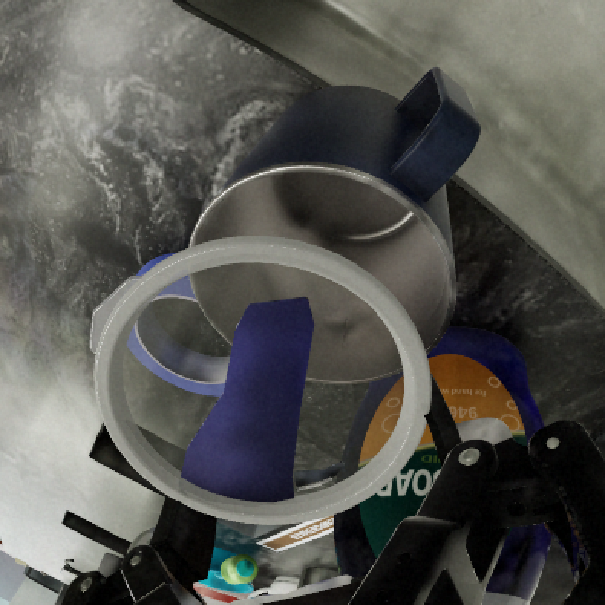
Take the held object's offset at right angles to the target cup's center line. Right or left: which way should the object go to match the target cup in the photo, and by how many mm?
Right, 6.8 mm
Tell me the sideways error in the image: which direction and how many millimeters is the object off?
Left, 6.8 mm
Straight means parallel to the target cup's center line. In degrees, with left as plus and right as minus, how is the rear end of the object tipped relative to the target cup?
-6°
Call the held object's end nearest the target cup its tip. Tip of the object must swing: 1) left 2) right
2
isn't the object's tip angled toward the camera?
no
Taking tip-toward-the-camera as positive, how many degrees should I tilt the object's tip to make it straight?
20 degrees
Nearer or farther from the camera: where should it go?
nearer
